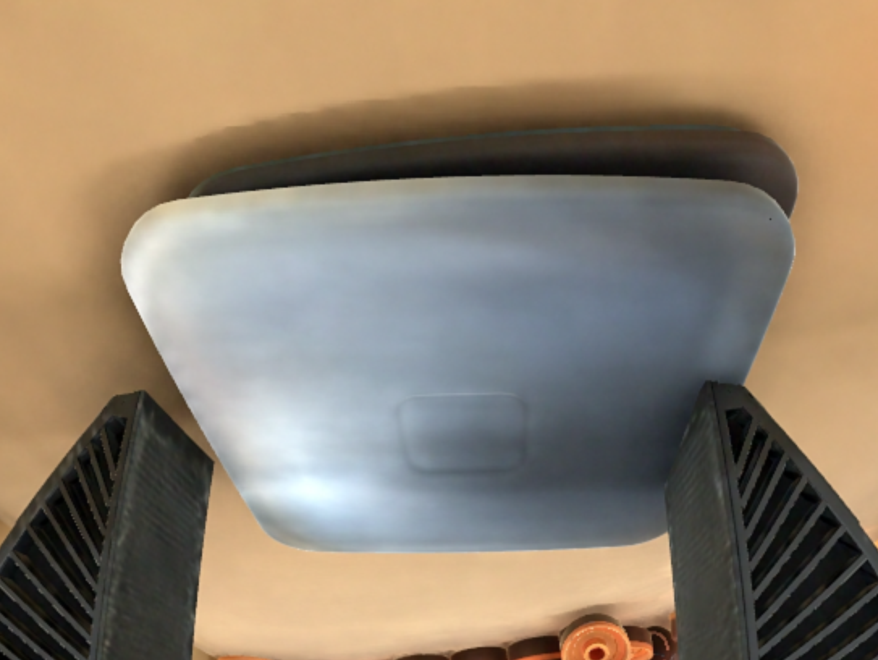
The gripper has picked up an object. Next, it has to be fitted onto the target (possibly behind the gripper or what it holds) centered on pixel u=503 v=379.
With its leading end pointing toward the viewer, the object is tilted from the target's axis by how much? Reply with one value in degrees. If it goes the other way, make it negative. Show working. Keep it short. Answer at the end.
Leading end at [462, 418]
10 mm back along its center line: [462, 481]
If it were straight, that would be at [470, 483]
The difference has a component of 2.9 px toward the viewer
At about 3.63 px/mm, that's 2.9 / 3.63 = 0.8 mm
Its back end leans asin(0.8 / 10) = 5° that way, so its leading end points away from the viewer
So: -5
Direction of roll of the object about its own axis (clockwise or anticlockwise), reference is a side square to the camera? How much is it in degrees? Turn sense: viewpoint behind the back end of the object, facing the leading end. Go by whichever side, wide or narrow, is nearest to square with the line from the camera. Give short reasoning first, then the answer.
Across its leading end, its midline runs from [206, 422] to [724, 410]
Square to the camera, that would run from [203, 417] to [721, 416]
So it's rolled about 2° anticlockwise
So: 2° anticlockwise
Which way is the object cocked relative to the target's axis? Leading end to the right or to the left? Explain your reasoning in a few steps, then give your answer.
Leading end at [462, 418]
10 mm back along its center line: [462, 481]
If it were straight, that would be at [470, 483]
The difference has a component of 7.2 px to the left
At about 7.89 px/mm, that's 7.2 / 7.89 = 0.9 mm
Its back end leans asin(0.9 / 10) = 5° that way, so its leading end points to the right
So: right
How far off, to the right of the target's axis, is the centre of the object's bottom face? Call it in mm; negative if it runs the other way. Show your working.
Leading end at [462, 418], target at [503, 379]
Gap along the axis ≈ 6.3 mm
Pushed straight on, it lands at [458, 381]
Its miss has a component of 44.6 px to the left
Scale that way ≈ 7.05 px/mm
Offset = 44.6 / 7.05 = 6.3 mm
So: -6.3
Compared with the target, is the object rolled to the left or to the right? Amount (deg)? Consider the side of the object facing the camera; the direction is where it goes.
0°
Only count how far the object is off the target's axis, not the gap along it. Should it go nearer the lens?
No
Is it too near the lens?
Yes
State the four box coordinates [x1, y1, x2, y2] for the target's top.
[152, 153, 823, 513]
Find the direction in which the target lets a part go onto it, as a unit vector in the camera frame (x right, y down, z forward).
[-0.10, -0.80, 0.59]
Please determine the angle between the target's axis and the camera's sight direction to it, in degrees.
54
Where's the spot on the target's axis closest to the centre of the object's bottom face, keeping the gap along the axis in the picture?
[509, 415]
